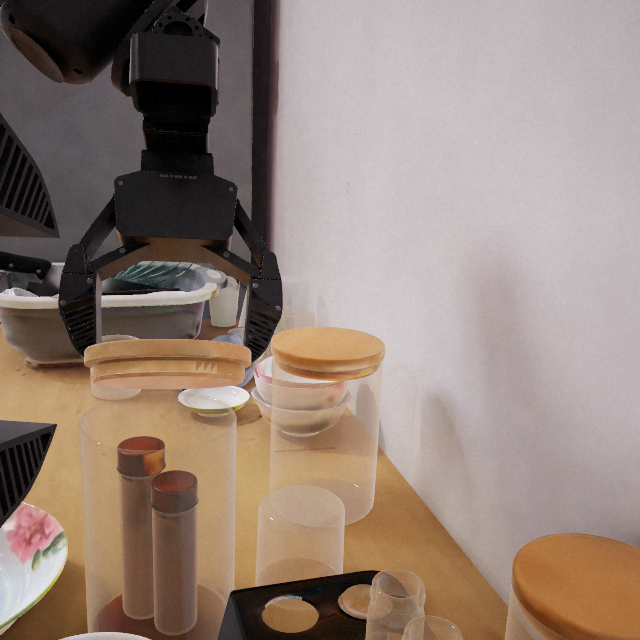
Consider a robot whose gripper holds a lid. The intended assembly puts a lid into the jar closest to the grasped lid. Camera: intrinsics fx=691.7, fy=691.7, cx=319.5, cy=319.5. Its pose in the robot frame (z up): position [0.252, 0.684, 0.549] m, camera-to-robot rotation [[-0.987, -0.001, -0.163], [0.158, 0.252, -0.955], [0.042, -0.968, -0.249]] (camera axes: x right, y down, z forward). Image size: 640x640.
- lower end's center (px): [169, 383]
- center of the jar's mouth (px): [159, 418]
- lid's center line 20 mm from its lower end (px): [169, 351]
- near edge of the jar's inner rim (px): [159, 450]
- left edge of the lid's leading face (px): [92, 383]
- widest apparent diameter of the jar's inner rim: 153 px
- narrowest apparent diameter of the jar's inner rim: 58 px
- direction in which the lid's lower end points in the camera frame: [0.02, 0.98, -0.18]
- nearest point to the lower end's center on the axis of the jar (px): [158, 378]
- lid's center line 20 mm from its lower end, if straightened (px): [168, 352]
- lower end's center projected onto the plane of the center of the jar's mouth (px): [169, 423]

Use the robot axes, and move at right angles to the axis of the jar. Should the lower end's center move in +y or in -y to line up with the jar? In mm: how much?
-y, 10 mm

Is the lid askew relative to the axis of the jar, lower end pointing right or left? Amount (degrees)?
left, 2°

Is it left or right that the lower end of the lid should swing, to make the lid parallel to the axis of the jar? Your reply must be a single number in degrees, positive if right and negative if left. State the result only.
2

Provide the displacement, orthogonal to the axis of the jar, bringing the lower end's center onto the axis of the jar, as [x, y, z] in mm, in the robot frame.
[7.0, -9.5, 0.0]

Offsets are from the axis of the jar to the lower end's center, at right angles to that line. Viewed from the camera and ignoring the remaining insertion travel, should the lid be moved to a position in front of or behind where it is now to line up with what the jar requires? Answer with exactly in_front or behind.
behind

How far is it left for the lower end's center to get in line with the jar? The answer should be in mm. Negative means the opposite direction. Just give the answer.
6

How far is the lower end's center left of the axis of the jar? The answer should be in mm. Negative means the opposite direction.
-6

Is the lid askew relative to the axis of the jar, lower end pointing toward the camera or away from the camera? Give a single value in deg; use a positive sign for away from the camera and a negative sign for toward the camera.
-25

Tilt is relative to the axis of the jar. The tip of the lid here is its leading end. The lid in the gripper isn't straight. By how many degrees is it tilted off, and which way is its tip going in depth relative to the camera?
25°, tip toward the camera
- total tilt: 25°
